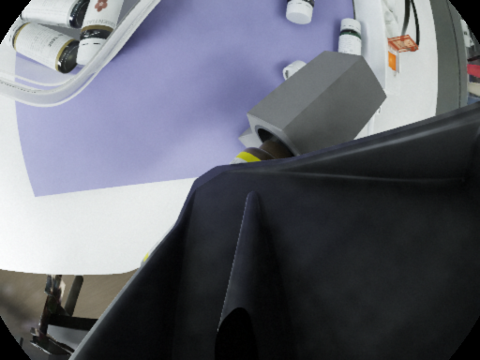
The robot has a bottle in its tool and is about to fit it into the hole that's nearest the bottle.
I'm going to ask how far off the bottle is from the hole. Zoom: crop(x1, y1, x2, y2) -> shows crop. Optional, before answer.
crop(230, 90, 330, 190)
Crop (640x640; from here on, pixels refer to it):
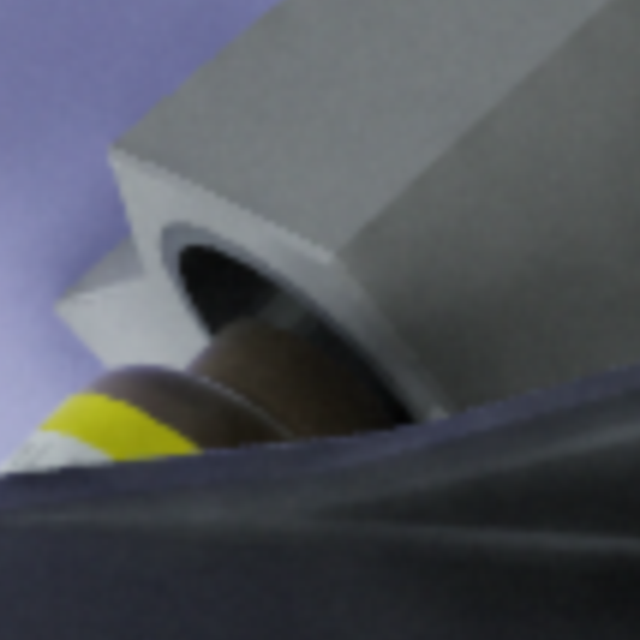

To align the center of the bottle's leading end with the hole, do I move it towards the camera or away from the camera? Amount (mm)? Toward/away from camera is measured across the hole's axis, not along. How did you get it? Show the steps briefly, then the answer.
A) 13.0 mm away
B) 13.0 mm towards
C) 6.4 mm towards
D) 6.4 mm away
Leading end at x=315, y=413, hole at x=322, y=403
Gap along the axis ≈ 2.4 mm
Pushed straight in, it lands at x=340, y=388
Its miss has a component of 23.5 px towards the camera
Scale that way ≈ 3.68 px/mm
Offset = 23.5 / 3.68 = 6.4 mm
So: D

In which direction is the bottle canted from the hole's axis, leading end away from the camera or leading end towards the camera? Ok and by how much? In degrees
10° away

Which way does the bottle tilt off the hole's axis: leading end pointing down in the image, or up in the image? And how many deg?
4° up
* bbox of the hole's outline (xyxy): [178, 244, 475, 553]
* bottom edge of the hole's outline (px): x=463, y=553
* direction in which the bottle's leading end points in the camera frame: [0.67, -0.72, 0.17]
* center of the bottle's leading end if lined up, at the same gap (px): x=298, y=426
